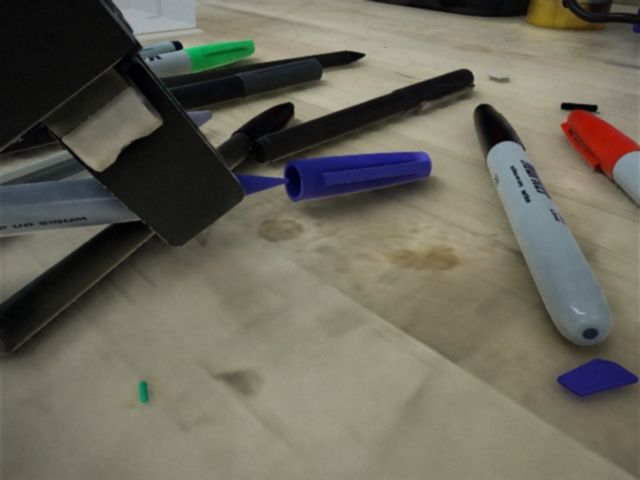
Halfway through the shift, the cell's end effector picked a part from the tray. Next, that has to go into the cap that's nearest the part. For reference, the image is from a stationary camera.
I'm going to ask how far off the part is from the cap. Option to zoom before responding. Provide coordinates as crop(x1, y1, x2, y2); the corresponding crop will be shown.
crop(220, 110, 350, 240)
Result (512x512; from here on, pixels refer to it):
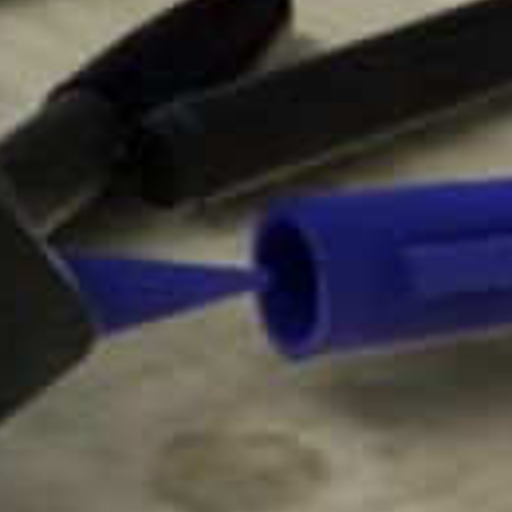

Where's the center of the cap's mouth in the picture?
(288, 281)

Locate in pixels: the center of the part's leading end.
(270, 278)

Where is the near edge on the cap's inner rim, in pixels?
(318, 278)

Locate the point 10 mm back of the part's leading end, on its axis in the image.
(128, 293)

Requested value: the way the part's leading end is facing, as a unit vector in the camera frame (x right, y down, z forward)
[0.92, -0.14, 0.37]

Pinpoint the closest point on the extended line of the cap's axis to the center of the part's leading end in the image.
(231, 288)

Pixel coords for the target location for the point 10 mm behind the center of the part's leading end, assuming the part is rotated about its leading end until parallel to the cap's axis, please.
(134, 295)

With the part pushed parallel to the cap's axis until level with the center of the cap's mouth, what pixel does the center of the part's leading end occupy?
(328, 271)

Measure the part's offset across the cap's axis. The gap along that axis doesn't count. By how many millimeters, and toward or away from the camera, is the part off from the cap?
6.4 mm toward the camera.

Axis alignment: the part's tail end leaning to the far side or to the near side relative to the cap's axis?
Far side

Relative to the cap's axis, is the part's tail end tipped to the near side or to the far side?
Far side
